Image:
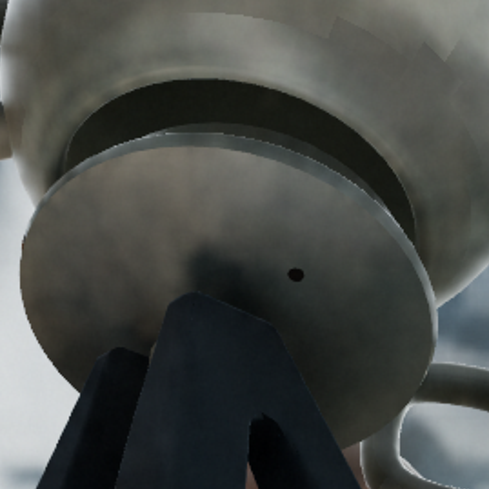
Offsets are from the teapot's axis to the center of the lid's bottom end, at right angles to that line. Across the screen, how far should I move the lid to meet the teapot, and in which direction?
2.2 mm to the left

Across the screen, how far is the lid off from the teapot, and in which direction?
2.2 mm to the right

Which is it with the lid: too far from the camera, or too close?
Too far from the camera, 3.7 mm.

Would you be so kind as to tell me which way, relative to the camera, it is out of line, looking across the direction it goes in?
Away from the camera

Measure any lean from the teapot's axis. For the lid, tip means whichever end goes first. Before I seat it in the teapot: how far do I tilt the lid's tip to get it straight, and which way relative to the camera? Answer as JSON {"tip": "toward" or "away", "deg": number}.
{"tip": "toward", "deg": 6}
